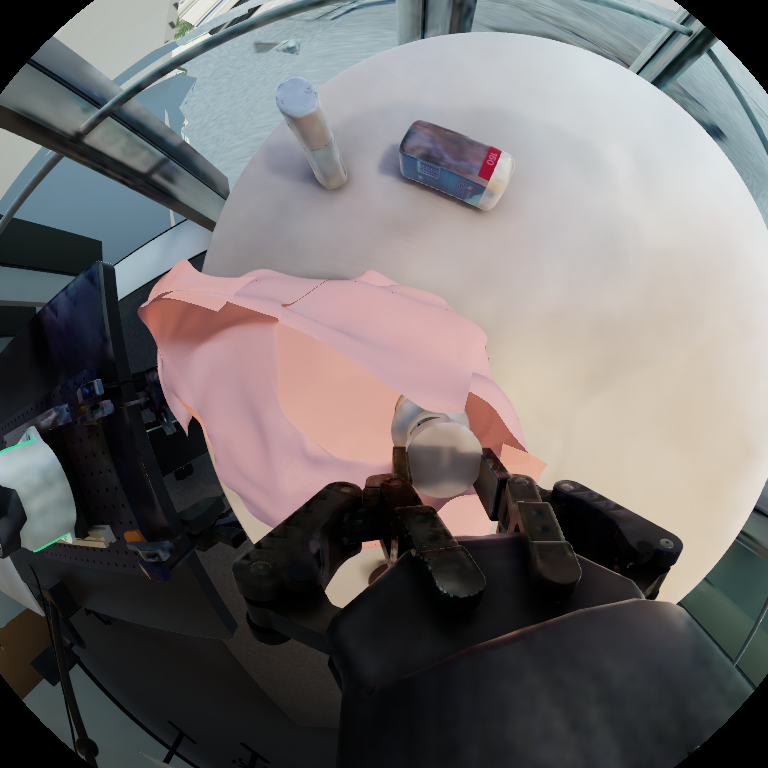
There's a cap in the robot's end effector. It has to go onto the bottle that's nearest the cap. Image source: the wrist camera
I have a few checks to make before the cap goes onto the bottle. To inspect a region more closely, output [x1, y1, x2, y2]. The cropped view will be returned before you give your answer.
[360, 390, 500, 530]
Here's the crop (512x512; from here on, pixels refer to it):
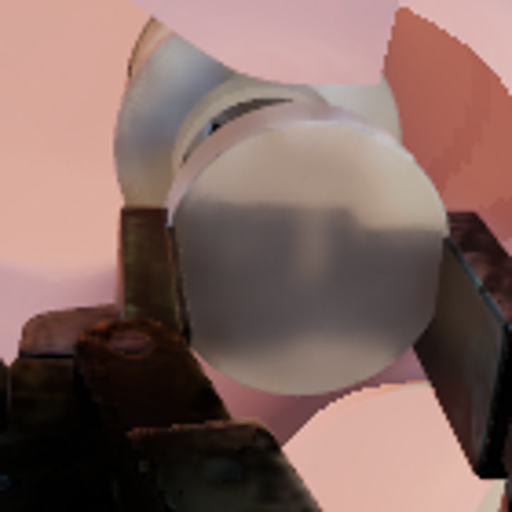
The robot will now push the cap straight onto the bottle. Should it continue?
Yes. It's lined up and straight, so slide it straight on.
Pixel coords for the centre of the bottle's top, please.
(268, 185)
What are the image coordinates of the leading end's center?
(297, 236)
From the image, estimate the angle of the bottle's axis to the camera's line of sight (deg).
16°
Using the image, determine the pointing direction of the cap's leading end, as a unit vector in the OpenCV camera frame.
[0.05, -0.11, 0.99]
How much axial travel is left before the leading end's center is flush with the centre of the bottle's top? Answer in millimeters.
34 mm
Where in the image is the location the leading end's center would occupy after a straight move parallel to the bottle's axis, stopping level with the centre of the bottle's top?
(275, 173)
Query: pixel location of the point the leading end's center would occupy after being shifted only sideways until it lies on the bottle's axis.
(289, 250)
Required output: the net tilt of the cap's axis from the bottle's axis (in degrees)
1°
